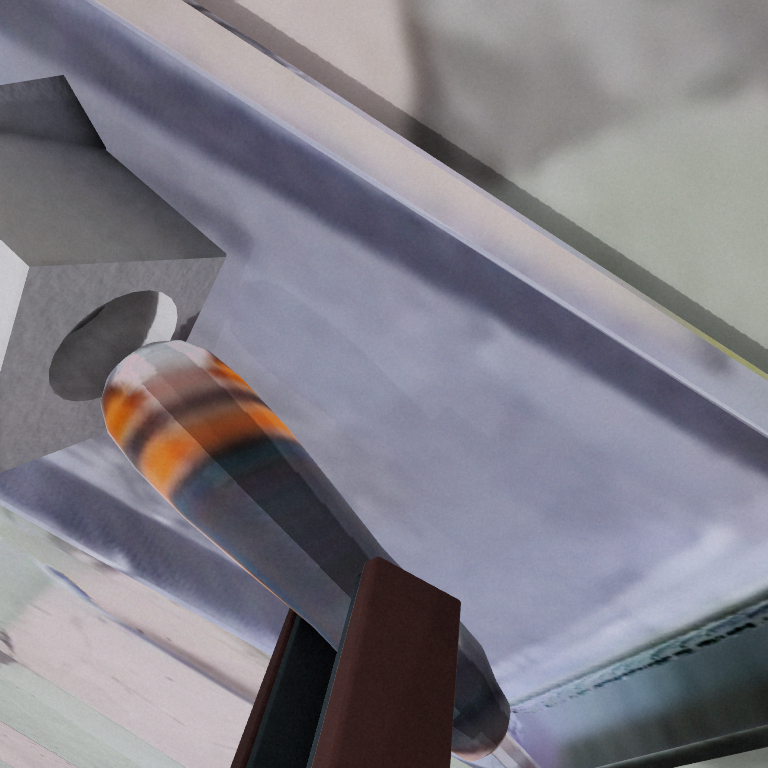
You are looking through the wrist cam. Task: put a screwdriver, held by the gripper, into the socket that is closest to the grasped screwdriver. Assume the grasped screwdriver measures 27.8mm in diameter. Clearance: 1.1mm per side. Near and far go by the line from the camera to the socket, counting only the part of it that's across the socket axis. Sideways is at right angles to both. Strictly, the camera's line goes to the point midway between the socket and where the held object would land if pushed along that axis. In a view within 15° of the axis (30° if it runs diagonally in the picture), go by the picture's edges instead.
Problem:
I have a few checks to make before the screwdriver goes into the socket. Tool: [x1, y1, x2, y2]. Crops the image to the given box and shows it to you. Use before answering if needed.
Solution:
[0, 240, 410, 650]
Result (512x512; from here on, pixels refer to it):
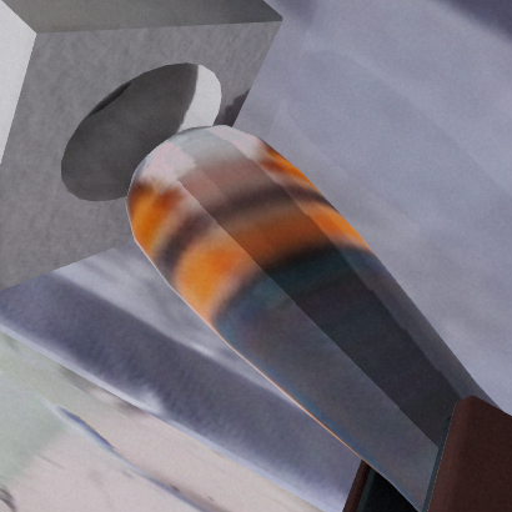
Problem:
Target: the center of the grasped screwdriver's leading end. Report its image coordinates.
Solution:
x=164, y=151
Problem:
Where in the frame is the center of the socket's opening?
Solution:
x=148, y=134
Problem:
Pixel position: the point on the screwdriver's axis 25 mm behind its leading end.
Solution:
x=267, y=257
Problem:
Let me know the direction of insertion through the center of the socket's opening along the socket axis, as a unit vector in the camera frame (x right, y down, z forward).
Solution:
[-0.75, -0.64, 0.16]
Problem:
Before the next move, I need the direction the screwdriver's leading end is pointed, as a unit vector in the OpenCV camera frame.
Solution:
[-0.69, -0.72, -0.01]
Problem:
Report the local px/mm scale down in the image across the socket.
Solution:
6.2
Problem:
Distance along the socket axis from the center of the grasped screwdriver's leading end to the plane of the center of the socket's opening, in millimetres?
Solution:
4.3 mm
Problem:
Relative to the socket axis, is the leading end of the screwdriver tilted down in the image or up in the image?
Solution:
up
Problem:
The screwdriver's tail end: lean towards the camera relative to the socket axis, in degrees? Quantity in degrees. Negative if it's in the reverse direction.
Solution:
-11
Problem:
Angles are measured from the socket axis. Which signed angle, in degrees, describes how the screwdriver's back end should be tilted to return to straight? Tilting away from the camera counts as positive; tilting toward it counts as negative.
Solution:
-11°
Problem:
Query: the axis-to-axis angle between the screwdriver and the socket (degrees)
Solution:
11
